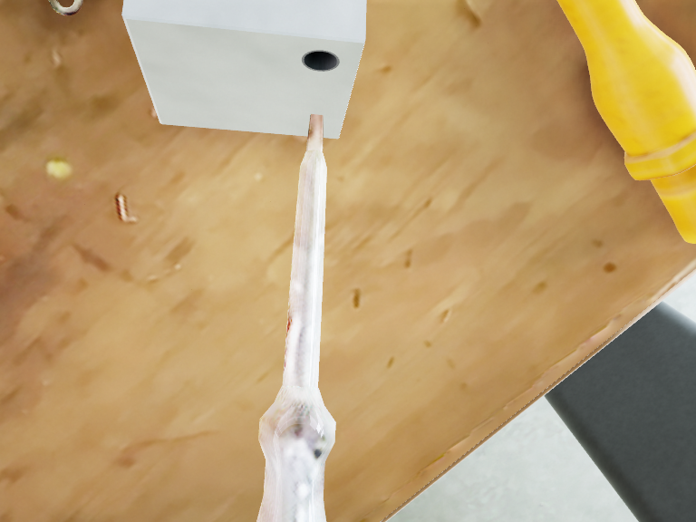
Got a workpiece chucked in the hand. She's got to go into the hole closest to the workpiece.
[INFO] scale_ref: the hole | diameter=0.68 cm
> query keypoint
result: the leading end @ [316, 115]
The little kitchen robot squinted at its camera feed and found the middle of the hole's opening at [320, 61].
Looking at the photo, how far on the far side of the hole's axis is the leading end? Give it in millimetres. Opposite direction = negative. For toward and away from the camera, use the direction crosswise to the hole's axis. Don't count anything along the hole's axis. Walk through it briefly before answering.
Leading end at [316, 115], hole at [320, 61]
Gap along the axis ≈ 9.0 mm
Pushed straight in, it lands at [318, 75]
Its miss has a component of 14.6 px away from the camera
Scale that way ≈ 2.64 px/mm
Offset = 14.6 / 2.64 = 5.5 mm
Answer: 5.5

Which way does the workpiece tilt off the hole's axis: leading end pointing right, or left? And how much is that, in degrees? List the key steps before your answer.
Leading end at [316, 115]
50 mm back along its center line: [301, 362]
If it were straight, that would be at [305, 362]
The difference has a component of 4.0 px left
At about 5.43 px/mm, that's 4.0 / 5.43 = 0.7 mm
Its back end leans asin(0.7 / 50) = 1° that way, so its leading end points right
Answer: Right, 1°
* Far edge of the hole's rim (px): [320, 70]
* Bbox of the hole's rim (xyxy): [303, 51, 337, 70]
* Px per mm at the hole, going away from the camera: 2.8
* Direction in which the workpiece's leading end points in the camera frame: [0.04, -0.97, 0.24]
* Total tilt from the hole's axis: 1°
